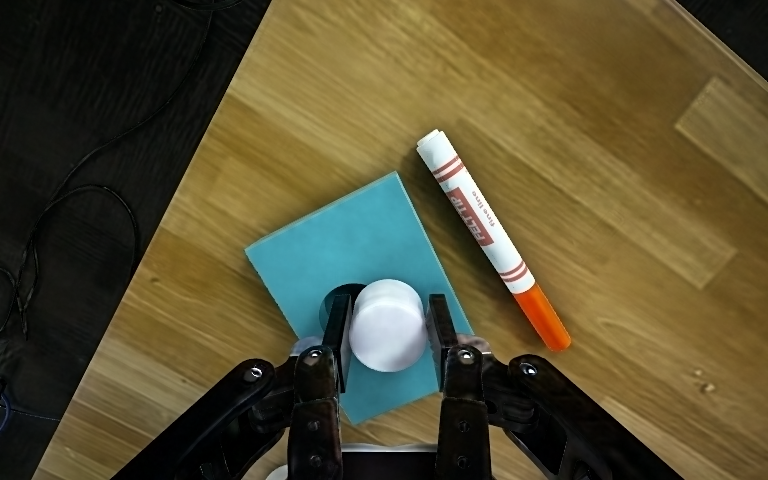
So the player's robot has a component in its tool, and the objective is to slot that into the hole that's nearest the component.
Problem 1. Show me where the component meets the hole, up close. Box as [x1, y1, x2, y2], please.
[280, 230, 520, 470]
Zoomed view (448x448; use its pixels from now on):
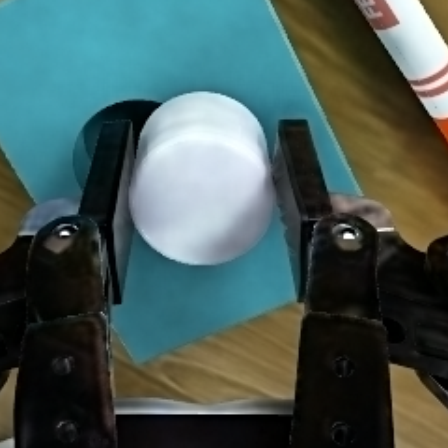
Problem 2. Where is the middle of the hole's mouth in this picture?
[140, 162]
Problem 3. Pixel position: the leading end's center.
[202, 152]
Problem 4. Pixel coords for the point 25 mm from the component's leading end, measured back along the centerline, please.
[201, 202]
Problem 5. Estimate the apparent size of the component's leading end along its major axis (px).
129 px
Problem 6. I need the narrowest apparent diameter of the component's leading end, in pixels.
117 px
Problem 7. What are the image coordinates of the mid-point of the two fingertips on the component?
[201, 151]
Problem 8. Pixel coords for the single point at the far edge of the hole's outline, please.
[135, 222]
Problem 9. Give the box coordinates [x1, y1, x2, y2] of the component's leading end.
[137, 91, 266, 209]
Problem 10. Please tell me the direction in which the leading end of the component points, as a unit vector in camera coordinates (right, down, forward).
[0.02, -0.25, 0.97]
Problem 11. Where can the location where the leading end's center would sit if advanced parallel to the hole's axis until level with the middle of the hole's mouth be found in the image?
[202, 150]
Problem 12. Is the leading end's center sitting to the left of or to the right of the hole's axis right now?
Right
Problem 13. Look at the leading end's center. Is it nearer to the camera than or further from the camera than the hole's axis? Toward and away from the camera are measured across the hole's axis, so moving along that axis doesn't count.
Nearer
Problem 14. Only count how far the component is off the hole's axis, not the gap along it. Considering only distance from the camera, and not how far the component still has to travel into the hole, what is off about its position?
It is too close to the camera
